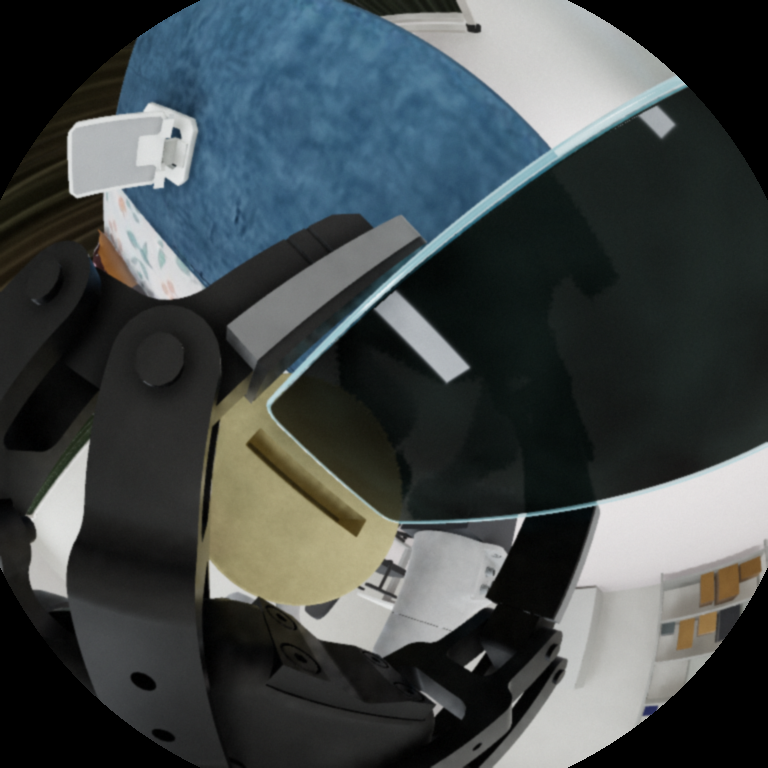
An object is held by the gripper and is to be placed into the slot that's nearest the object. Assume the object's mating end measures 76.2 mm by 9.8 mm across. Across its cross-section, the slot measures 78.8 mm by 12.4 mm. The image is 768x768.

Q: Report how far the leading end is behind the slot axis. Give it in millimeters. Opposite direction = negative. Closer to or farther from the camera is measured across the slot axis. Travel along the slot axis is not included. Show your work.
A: Leading end at x=334, y=464, slot at x=309, y=487
Gap along the axis ≈ 35.4 mm
Pushed straight in, it lands at x=302, y=472
Its miss has a component of 3.9 px toward the viewer
Scale that way ≈ 1.73 px/mm
Offset = 3.9 / 1.73 = 2.3 mm
Answer: -2.3

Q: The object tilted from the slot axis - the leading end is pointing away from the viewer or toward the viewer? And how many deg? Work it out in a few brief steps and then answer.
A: If it were straight, the object would be seen about 30° from end-on
It's seen about 29° from end-on
Its rear end leans 30 - 29 = 1° toward the viewer, so its leading end points away from the viewer
Answer: away, 1°

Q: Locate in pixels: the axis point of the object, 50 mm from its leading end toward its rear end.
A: x=417, y=440

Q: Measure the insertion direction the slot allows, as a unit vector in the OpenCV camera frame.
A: [-0.62, 0.35, 0.70]

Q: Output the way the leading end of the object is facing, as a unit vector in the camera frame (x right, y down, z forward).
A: [-0.61, 0.35, 0.72]

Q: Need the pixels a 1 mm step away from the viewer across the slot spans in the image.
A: 1.7

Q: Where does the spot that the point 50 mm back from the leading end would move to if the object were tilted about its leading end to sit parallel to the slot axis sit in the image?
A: x=419, y=439

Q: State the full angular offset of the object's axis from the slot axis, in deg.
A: 1°
